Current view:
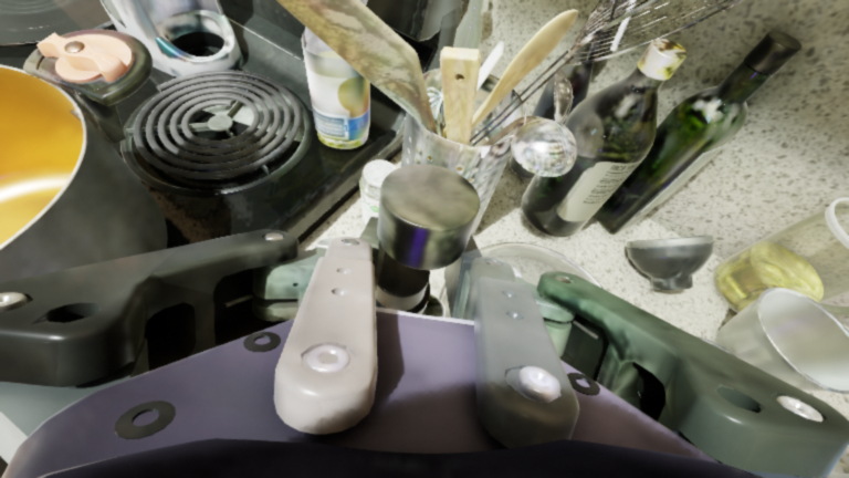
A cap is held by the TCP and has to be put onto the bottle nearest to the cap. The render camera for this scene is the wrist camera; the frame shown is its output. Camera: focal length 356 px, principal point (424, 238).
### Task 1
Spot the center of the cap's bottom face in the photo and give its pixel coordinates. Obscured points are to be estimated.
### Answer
(422, 236)

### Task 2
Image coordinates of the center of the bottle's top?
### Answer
(401, 270)

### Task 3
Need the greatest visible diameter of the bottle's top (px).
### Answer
57 px

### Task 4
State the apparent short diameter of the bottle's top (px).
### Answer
51 px

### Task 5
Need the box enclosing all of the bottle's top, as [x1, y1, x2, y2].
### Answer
[373, 245, 429, 296]

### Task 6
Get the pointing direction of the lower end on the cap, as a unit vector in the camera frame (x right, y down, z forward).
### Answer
[-0.15, 0.68, 0.72]

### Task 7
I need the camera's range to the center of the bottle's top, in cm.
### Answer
15.4 cm

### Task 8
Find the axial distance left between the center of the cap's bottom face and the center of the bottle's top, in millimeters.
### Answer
36.7 mm

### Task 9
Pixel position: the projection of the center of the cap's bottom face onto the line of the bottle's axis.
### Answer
(409, 222)

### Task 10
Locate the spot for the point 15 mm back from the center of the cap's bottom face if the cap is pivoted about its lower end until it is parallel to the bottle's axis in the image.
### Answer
(428, 210)

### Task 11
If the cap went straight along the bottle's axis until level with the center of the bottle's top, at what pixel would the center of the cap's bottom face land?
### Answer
(411, 282)

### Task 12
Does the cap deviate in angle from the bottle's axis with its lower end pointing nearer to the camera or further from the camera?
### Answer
nearer

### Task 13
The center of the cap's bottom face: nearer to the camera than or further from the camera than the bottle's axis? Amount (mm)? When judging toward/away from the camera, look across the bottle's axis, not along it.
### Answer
nearer, 4.9 mm

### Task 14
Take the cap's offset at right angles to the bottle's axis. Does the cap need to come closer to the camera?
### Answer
No.
